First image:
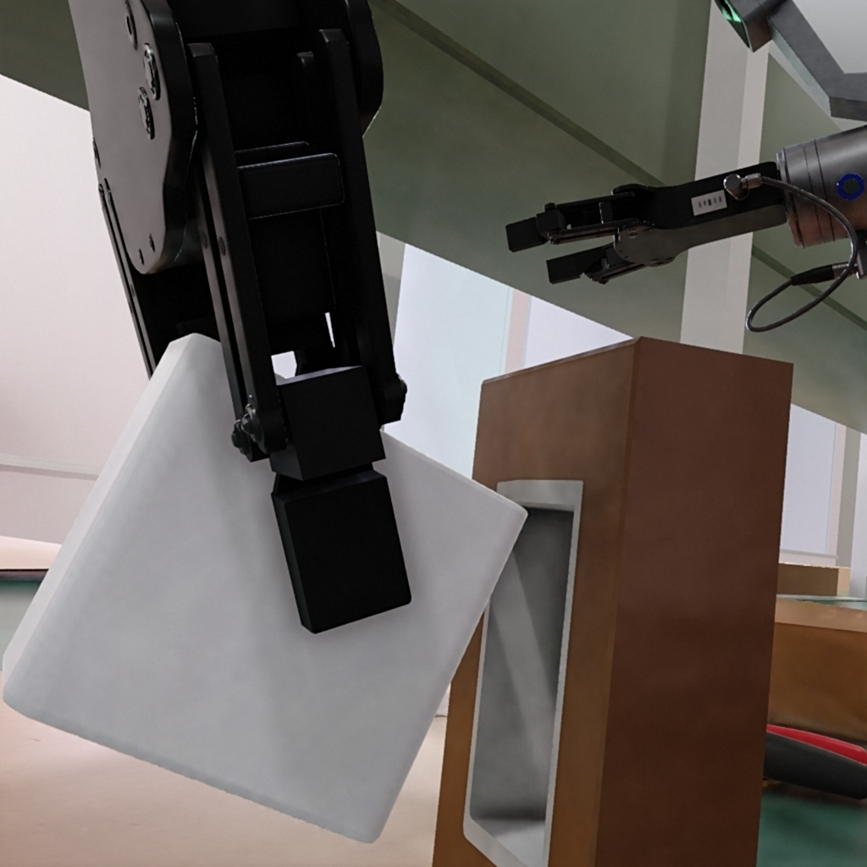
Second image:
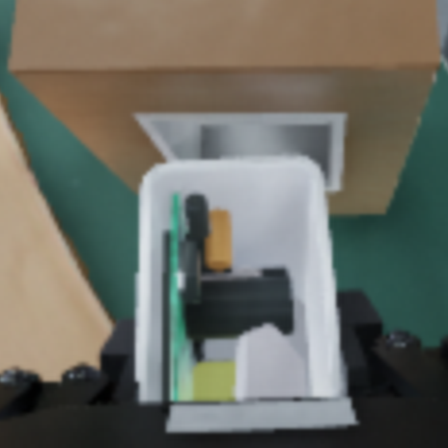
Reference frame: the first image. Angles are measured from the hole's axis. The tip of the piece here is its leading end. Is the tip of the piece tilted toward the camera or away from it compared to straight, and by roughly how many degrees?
Away from the camera, 8°
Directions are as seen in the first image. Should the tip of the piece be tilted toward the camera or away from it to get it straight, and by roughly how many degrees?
Toward the camera, 8°
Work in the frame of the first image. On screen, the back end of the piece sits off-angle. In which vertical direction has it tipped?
Up
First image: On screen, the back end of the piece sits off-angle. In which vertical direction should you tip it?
Down
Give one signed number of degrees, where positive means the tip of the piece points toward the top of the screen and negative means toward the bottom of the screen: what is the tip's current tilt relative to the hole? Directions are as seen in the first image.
-18
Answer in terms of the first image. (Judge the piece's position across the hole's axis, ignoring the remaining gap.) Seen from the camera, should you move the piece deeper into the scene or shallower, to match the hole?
Shallower
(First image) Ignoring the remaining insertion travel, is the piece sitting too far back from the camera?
Yes.
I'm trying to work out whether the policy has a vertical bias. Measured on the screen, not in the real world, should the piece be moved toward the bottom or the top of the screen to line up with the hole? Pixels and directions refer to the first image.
Bottom
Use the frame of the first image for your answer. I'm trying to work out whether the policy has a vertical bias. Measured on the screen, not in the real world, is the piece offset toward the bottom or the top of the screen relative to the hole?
Top
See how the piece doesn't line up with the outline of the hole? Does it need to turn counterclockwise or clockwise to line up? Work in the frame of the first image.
counterclockwise
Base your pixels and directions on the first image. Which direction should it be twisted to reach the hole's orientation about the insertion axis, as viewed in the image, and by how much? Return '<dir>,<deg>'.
counterclockwise,3
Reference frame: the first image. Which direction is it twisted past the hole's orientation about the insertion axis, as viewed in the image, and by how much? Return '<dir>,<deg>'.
clockwise,3
